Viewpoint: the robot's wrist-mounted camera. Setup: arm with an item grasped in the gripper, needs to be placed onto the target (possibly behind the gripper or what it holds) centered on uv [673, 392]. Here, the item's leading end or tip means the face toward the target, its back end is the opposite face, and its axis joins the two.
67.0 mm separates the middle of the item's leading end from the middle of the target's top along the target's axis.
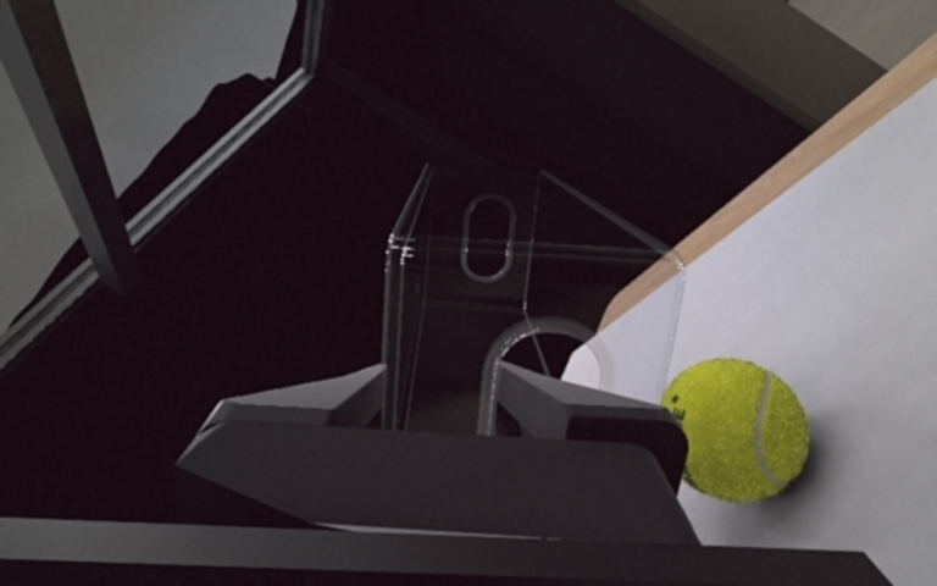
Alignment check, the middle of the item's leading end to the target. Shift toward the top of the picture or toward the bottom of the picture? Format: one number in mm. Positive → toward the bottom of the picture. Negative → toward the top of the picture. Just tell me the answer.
11.4
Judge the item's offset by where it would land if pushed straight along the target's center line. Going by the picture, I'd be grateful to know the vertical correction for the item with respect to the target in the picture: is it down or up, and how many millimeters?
Down, 11.4 mm
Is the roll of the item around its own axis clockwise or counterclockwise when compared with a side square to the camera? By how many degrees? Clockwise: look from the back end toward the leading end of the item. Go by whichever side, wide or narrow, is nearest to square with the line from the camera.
Clockwise, 16 deg
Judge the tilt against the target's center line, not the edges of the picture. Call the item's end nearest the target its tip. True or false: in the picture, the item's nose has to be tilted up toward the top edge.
False
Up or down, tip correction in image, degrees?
Down 28°
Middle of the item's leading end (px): (567, 296)
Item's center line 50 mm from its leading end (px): (460, 289)
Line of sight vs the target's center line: 67 deg
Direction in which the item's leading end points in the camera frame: [1.00, 0.07, 0.05]
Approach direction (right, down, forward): [0.85, 0.53, 0.04]
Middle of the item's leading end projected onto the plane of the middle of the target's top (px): (686, 372)
